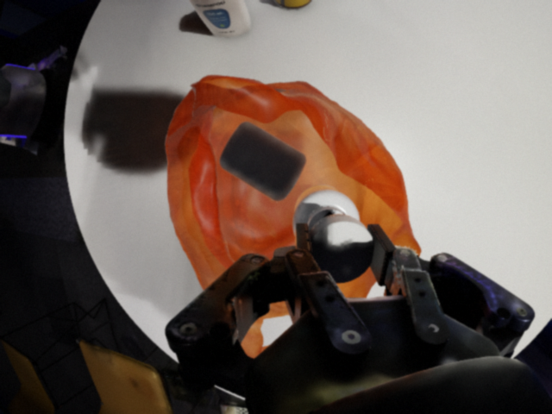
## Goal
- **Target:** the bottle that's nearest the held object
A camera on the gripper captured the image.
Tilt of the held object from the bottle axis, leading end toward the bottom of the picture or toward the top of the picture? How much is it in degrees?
9° up

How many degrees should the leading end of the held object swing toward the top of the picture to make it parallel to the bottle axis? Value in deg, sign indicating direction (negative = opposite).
-9

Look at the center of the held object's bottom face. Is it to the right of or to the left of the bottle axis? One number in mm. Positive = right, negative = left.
1.5

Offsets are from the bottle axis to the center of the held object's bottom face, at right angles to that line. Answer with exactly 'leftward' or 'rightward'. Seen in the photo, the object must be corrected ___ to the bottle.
leftward

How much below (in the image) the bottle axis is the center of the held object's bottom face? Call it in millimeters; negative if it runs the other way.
-0.8

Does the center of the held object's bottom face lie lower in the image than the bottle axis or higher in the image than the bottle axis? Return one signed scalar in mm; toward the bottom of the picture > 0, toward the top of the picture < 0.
-0.8

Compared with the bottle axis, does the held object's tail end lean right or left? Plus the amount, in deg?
3° right

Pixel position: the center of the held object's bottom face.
(336, 242)

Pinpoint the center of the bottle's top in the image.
(329, 231)

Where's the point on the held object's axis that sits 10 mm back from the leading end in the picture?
(339, 249)

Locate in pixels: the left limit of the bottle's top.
(307, 230)

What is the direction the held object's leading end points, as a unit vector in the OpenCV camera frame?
[0.04, -0.30, 0.95]

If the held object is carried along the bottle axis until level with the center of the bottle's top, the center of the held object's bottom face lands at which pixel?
(331, 230)

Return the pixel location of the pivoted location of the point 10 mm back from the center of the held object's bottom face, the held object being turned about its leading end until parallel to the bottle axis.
(338, 246)
